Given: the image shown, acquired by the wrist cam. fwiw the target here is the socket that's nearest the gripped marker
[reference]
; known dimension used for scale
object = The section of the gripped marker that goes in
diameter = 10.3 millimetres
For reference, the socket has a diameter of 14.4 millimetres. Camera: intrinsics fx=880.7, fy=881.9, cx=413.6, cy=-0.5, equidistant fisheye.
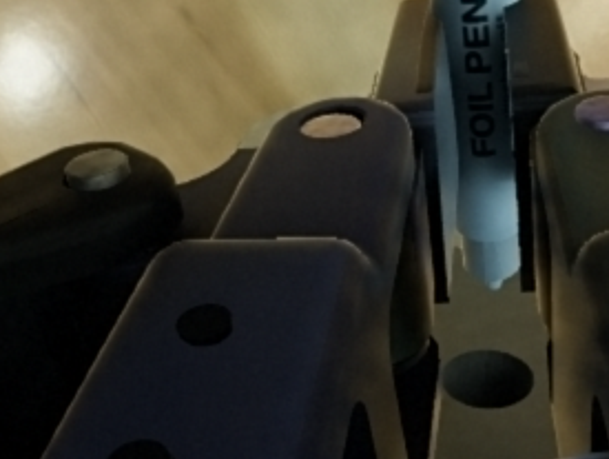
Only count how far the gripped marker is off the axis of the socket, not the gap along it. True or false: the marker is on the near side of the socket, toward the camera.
False

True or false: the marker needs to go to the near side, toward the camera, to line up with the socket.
True

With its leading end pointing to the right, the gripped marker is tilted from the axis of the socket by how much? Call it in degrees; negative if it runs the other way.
4

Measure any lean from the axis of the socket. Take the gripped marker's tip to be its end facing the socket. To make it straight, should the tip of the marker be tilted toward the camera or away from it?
The tip should be tilted 14° toward the camera.

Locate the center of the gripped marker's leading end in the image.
[493, 287]

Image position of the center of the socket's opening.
[487, 378]

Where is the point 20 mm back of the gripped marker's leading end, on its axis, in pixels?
[488, 186]

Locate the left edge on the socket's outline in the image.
[440, 375]

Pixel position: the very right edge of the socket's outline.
[534, 380]

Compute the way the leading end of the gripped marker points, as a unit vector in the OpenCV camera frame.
[0.10, 0.87, 0.49]

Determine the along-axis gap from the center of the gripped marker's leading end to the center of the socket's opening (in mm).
16.1 mm

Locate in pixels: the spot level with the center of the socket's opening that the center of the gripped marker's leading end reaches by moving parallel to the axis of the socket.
[488, 370]
